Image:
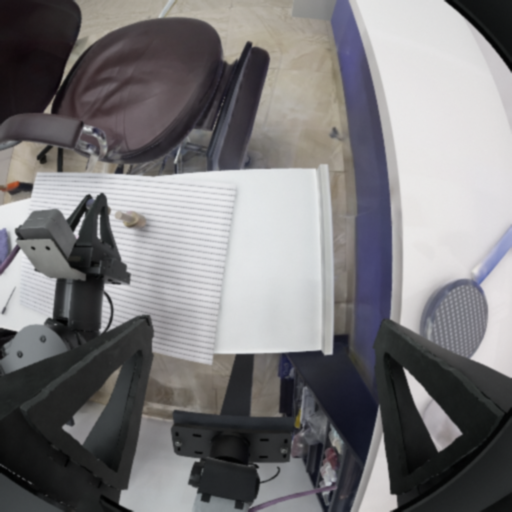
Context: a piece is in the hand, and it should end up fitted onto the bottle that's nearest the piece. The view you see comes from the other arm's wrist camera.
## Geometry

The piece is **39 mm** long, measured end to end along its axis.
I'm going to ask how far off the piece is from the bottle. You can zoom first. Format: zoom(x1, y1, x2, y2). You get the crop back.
zoom(50, 170, 150, 270)
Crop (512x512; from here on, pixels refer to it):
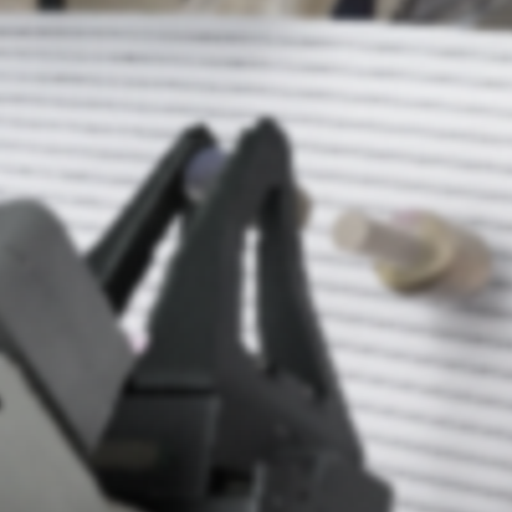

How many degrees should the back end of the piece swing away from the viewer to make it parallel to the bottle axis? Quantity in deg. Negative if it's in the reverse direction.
0

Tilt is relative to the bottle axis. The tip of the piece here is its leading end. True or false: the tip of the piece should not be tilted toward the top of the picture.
False

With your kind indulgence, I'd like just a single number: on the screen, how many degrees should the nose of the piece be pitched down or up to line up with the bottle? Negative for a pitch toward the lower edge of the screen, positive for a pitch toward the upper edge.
+4°
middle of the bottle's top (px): (349, 230)
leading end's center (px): (288, 212)
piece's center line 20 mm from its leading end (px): (247, 193)
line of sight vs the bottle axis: 32 deg
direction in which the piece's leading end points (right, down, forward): [-0.01, 0.08, 1.00]

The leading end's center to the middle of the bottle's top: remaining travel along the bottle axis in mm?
Can't tell exactly from this far: about 0 to 38 mm. A closer look would help.
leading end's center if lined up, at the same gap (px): (288, 211)
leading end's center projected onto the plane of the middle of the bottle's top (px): (348, 231)
